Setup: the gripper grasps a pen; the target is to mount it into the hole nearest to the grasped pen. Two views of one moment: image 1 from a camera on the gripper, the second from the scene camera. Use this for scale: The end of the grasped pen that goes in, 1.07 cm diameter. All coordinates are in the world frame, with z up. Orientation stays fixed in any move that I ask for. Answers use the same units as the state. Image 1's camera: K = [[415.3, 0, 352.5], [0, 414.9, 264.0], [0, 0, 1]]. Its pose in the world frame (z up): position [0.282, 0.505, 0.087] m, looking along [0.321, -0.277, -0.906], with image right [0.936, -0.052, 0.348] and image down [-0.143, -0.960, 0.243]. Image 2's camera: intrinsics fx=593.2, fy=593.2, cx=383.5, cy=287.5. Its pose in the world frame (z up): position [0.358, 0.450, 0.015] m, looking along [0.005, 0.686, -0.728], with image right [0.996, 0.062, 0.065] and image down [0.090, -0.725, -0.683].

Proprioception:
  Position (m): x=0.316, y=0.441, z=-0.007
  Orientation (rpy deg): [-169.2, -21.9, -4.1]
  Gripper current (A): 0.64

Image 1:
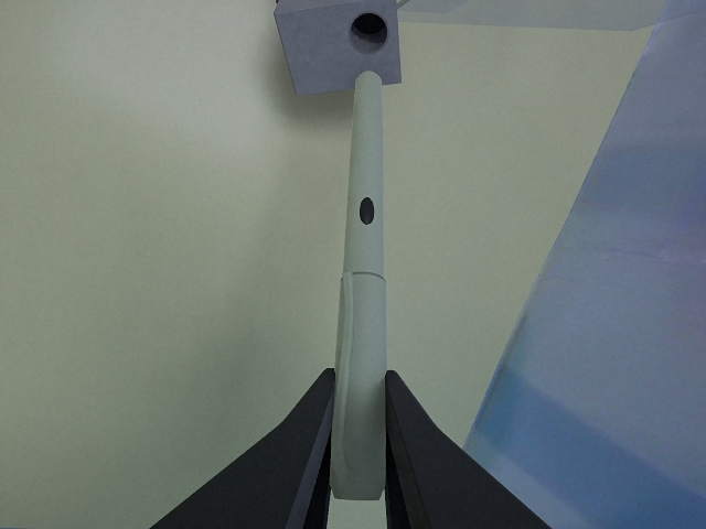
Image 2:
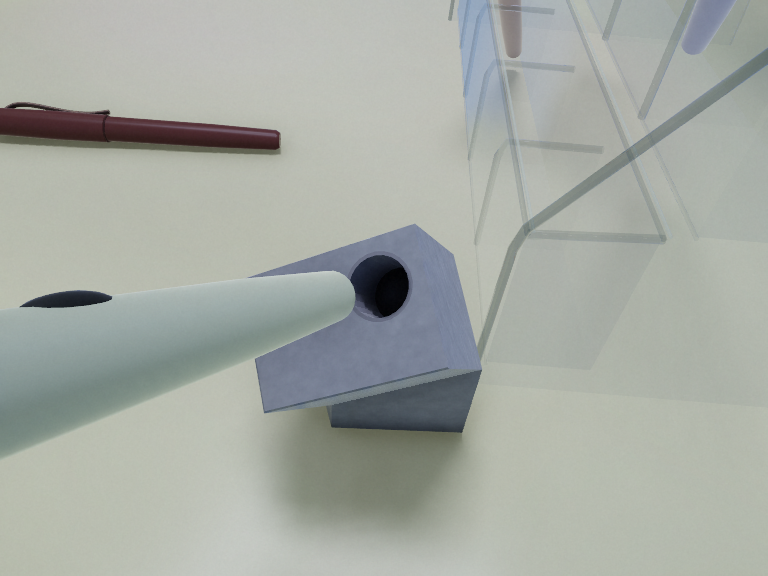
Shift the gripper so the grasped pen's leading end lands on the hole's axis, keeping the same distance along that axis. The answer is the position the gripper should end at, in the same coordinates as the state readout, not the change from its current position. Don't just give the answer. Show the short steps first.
Now at x=0.316, y=0.441, z=-0.007
Move by x=-0.002, y=0.005, z=0.003
x: 0.316 - 0.002 = 0.314
y: 0.441 + 0.005 = 0.446
z: -0.007 + 0.003 = -0.004
Answer: x=0.314, y=0.446, z=-0.004
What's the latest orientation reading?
[-169.2, -21.9, -4.1]
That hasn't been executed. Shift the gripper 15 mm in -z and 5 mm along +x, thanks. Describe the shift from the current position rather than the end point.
x=0.005, y=0.000, z=-0.015
